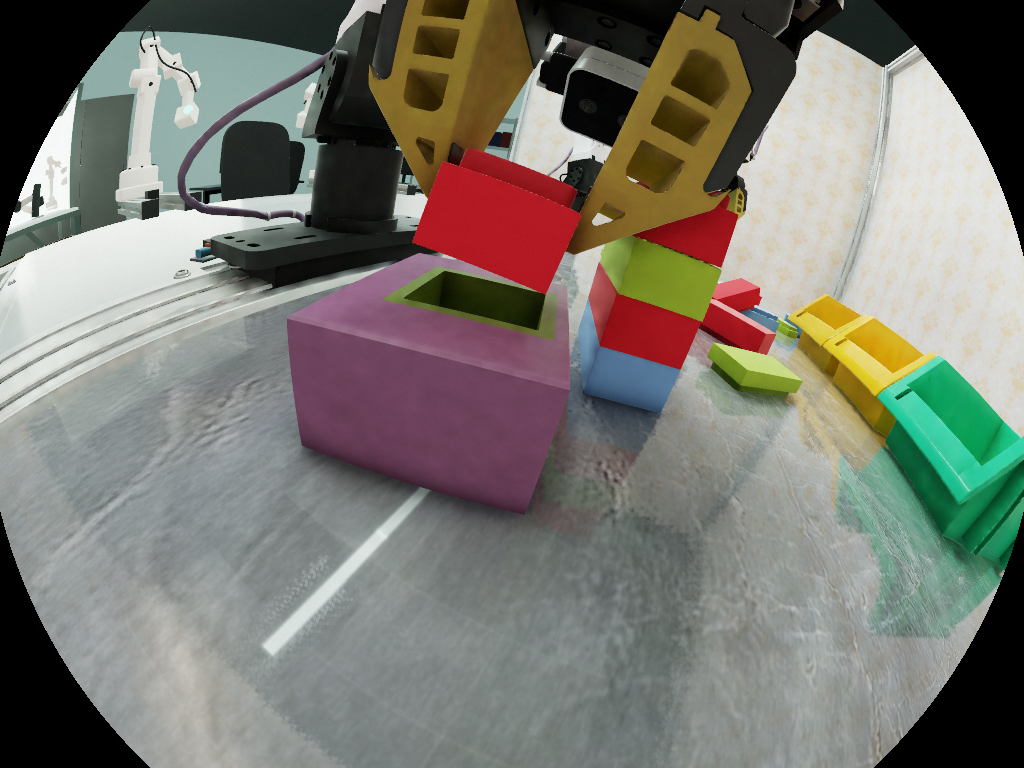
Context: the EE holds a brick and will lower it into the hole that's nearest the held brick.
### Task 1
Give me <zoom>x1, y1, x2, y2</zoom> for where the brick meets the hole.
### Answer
<zoom>270, 90, 590, 410</zoom>
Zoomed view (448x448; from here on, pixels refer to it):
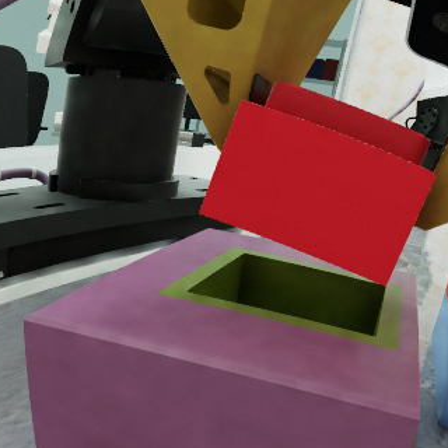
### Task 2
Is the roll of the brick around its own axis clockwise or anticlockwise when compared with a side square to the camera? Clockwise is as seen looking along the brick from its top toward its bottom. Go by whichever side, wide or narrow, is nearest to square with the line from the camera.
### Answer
Clockwise
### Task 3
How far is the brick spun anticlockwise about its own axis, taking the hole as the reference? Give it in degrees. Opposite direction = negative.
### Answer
3
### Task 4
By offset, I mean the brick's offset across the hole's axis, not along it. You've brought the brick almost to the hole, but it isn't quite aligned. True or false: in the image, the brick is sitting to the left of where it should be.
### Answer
True
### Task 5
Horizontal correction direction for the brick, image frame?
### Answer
right
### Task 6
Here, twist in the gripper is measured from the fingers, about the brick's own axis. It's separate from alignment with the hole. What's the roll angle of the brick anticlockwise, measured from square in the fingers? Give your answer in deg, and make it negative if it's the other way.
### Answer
6
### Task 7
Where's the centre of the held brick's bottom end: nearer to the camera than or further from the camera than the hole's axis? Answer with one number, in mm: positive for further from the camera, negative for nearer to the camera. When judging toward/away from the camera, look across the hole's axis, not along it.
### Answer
-0.1
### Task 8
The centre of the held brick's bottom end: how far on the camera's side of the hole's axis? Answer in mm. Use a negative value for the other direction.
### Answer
0.1
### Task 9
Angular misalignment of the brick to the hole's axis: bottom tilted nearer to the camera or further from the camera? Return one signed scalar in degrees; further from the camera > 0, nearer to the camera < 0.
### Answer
-4
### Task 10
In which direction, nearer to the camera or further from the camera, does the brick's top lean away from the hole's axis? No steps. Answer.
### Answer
Further
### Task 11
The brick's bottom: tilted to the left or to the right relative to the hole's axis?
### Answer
Left
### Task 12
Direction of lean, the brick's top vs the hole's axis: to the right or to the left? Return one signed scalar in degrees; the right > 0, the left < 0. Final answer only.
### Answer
10
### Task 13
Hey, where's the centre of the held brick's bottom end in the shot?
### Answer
[304, 239]
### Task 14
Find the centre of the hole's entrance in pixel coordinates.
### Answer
[298, 286]
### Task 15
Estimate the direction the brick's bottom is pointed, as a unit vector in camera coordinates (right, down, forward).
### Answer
[-0.38, 0.83, 0.40]
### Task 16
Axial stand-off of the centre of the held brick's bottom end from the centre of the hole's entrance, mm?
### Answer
9.3 mm
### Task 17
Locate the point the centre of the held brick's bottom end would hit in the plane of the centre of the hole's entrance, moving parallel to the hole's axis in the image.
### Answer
[294, 286]
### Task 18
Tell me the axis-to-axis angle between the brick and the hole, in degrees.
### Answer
11°
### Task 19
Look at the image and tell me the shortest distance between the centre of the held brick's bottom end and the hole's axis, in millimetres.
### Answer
0.8 mm
